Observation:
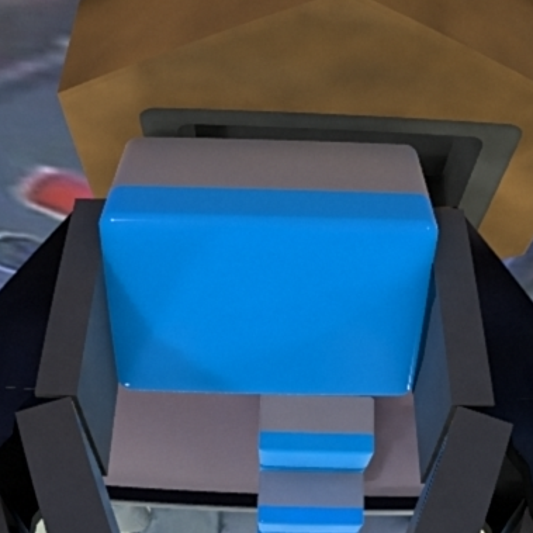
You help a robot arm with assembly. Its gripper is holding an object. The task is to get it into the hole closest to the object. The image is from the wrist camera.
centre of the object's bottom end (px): (269, 225)
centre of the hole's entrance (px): (325, 187)
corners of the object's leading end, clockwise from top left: (125, 133), (417, 142), (396, 305), (138, 299)
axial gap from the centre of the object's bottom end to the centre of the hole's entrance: 11.8 mm
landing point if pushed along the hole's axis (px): (271, 170)
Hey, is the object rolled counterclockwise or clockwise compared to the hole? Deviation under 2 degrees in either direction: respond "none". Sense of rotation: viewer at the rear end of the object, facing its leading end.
none
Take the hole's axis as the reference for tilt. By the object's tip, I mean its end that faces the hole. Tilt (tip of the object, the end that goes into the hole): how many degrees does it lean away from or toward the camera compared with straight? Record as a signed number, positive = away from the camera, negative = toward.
30°
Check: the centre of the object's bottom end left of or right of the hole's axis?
left
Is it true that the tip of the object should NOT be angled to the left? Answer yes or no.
yes
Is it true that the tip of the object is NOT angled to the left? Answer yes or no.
no
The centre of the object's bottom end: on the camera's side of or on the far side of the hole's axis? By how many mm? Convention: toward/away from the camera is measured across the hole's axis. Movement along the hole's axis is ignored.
camera's side, 5.6 mm
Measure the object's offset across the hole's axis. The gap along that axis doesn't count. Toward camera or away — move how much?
5.6 mm away from the camera.
